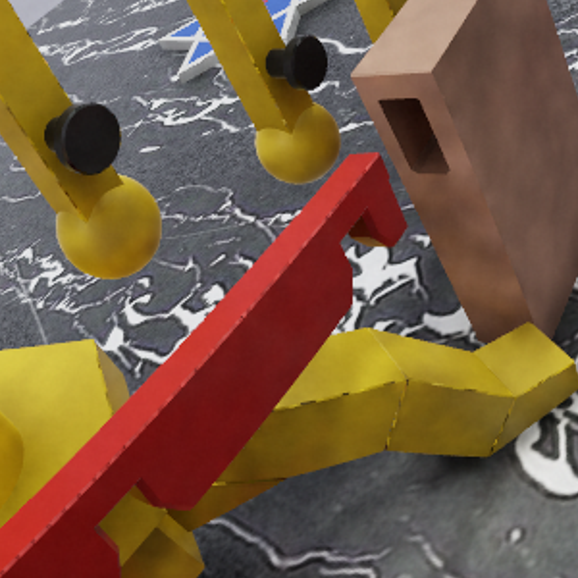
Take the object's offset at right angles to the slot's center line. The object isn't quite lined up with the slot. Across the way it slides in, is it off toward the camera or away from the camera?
toward
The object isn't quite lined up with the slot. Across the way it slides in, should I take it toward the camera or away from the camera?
away
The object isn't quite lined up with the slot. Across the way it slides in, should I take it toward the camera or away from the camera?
away
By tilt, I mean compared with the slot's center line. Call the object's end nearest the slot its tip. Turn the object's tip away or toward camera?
toward
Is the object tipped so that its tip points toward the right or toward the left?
Its tip points toward the right.
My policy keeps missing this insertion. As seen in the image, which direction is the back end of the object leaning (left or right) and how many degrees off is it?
Left, 3 degrees
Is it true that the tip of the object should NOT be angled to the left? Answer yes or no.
no
